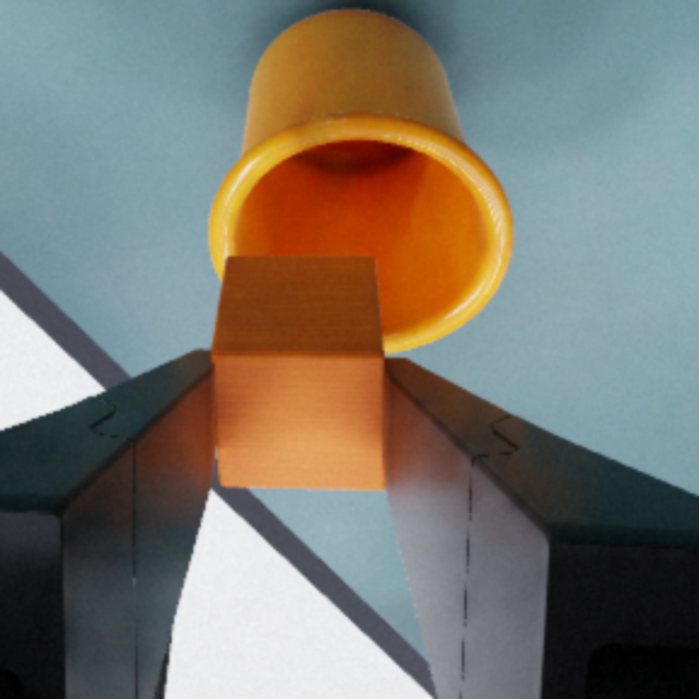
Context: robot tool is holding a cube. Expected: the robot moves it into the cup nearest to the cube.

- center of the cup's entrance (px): (359, 248)
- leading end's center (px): (302, 316)
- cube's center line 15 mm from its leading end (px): (300, 376)
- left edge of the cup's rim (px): (230, 249)
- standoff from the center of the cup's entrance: 2.28 cm
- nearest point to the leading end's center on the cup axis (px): (366, 337)
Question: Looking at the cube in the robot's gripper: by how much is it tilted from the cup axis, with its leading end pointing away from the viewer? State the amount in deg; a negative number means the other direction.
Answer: 8
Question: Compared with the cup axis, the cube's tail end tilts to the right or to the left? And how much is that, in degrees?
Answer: 1 deg left
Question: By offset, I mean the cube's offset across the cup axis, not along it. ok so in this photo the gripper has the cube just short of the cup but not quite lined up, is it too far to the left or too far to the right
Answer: too far to the left
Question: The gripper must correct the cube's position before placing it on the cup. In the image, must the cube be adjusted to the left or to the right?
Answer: To the right
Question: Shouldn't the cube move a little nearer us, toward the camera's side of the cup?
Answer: No
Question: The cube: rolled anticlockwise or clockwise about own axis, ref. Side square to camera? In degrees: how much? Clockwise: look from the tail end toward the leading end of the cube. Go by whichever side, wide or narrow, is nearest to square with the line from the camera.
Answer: 4 deg anticlockwise
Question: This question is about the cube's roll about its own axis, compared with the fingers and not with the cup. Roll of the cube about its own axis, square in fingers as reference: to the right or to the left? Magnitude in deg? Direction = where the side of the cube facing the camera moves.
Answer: 3 deg left
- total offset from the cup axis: 1.20 cm
